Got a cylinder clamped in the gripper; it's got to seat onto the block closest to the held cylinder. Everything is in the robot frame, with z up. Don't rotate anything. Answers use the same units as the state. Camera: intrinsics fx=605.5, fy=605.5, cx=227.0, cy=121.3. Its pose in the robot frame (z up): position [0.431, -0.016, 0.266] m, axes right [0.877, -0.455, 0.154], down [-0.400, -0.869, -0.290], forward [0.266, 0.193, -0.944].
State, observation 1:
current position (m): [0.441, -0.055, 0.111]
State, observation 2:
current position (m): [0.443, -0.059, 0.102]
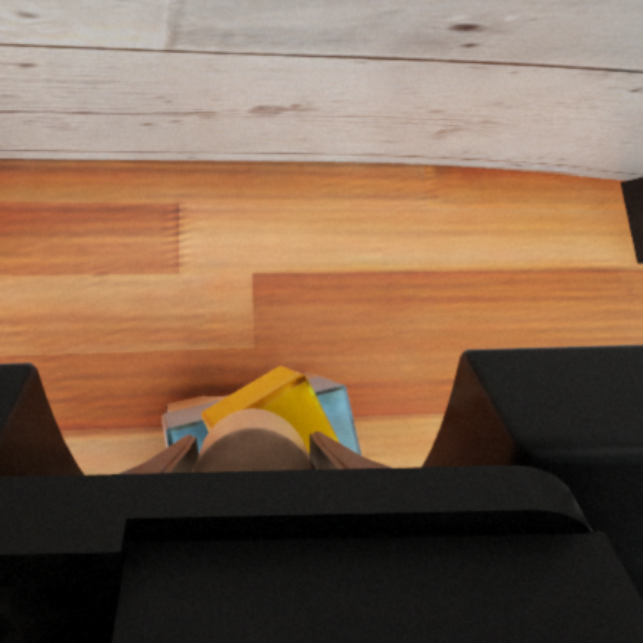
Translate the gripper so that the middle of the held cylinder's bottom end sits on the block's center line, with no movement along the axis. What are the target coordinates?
[0.453, -0.061, 0.102]
